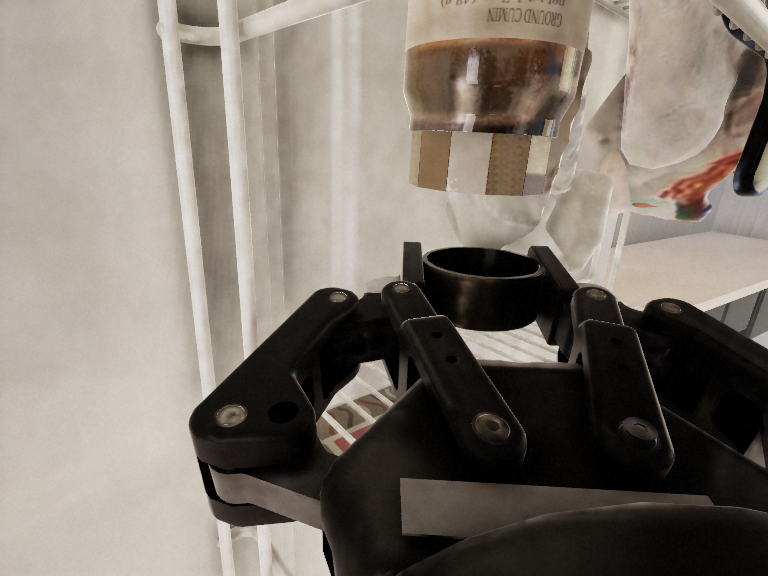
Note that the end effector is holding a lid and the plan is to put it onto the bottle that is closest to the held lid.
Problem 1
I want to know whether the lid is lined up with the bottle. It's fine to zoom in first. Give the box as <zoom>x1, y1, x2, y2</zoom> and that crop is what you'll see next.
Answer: <zoom>400, 140, 640, 380</zoom>
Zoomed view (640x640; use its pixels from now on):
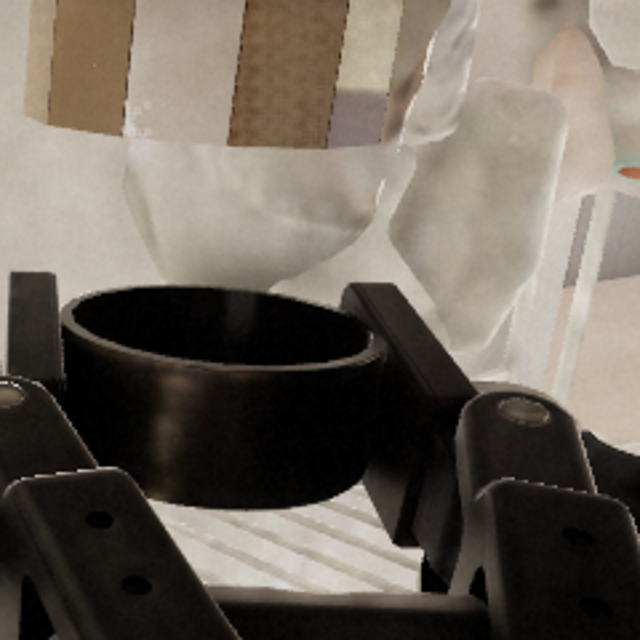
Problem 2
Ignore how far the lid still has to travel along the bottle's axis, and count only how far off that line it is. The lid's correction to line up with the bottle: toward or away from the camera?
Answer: Toward
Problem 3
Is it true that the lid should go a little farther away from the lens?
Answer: No
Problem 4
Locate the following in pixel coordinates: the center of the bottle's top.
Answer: [199, 126]
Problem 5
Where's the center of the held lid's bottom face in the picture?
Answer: [218, 321]
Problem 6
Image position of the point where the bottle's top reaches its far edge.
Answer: [203, 114]
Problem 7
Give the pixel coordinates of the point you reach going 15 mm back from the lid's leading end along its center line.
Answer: [207, 423]
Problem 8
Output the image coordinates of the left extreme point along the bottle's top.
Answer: [27, 114]
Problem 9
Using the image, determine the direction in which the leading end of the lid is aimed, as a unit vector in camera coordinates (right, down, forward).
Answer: [0.03, -0.94, -0.33]
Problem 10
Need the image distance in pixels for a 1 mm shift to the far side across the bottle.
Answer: 0.8
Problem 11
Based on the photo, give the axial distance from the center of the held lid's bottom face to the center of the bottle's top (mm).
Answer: 27.6 mm
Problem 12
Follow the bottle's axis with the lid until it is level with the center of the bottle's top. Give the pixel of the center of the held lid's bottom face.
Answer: [245, 114]
